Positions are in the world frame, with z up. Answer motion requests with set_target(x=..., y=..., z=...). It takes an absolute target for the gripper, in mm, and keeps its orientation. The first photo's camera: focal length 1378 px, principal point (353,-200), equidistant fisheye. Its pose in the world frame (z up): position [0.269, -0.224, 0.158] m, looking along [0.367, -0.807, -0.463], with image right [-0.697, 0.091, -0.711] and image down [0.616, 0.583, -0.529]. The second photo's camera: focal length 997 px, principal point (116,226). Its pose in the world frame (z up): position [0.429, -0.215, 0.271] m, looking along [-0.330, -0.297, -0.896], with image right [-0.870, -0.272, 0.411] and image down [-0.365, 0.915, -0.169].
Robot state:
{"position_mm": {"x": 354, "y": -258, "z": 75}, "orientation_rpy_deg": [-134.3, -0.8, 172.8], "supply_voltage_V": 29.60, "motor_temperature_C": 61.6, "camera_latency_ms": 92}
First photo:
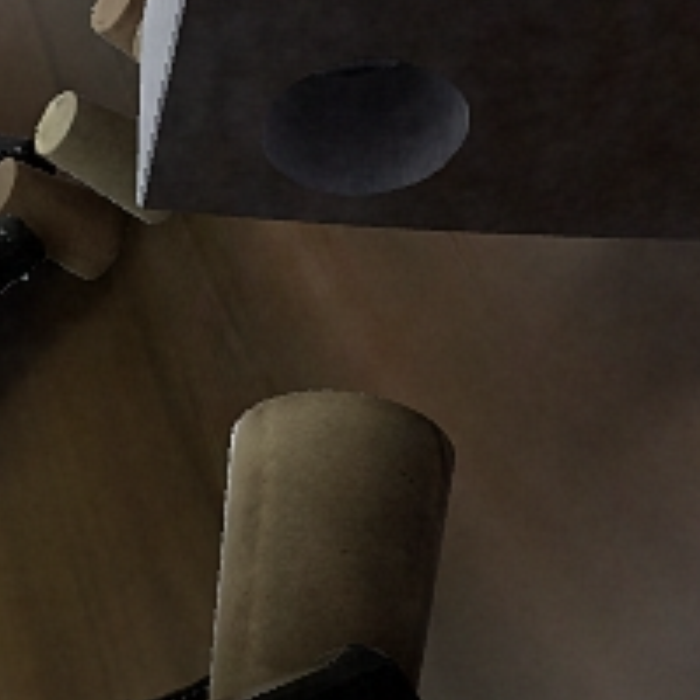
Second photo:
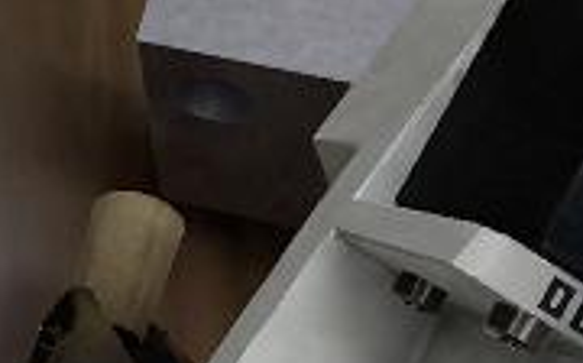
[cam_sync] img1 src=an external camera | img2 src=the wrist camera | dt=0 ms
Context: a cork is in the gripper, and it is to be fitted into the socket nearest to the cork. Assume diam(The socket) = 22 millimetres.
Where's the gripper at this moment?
{"x": 354, "y": -258, "z": 75}
